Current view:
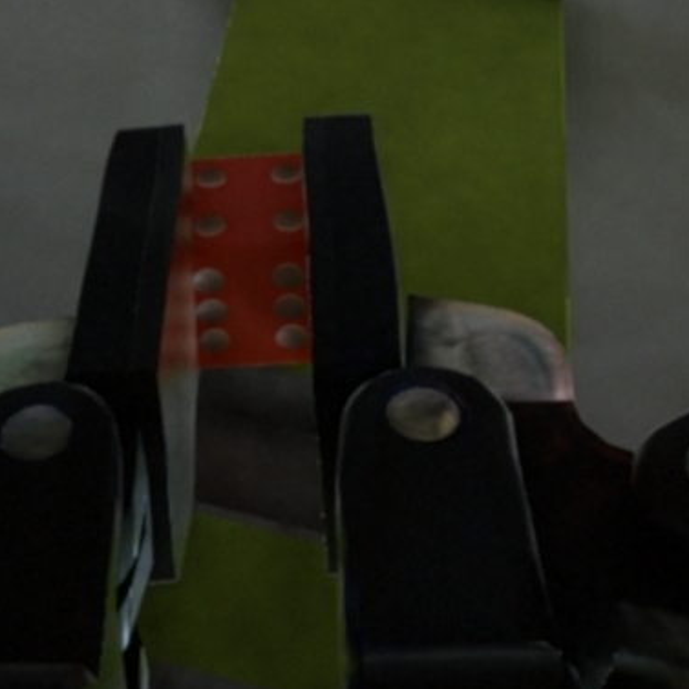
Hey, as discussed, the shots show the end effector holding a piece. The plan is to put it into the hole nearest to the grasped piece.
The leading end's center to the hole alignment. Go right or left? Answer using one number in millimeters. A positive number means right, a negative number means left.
+5.1
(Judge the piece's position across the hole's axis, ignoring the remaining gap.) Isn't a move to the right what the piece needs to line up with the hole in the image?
Yes
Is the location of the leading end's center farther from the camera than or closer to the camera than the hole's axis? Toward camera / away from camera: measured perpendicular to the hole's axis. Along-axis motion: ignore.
Farther
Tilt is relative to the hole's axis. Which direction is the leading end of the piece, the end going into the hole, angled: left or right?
right
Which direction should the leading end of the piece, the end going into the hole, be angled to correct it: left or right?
left
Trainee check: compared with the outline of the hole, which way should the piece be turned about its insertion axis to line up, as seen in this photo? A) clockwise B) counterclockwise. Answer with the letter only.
A
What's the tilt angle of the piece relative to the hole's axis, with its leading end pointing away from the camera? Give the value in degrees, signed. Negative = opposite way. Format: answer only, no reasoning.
-6
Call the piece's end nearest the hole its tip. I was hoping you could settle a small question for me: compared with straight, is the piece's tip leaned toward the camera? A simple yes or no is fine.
Yes
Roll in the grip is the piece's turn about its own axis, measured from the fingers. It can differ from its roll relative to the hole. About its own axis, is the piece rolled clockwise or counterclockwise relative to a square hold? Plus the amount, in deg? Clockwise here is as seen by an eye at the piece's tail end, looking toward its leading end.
Counterclockwise, 1°
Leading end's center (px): (254, 315)
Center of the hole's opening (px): (269, 443)
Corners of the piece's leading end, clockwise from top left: (183, 271), (324, 263), (333, 364), (179, 373)
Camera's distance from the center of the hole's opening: 15.4 cm
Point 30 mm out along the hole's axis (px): (330, 255)
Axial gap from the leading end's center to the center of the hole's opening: 15.2 mm
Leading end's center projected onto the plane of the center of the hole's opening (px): (229, 405)
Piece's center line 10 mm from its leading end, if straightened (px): (273, 250)
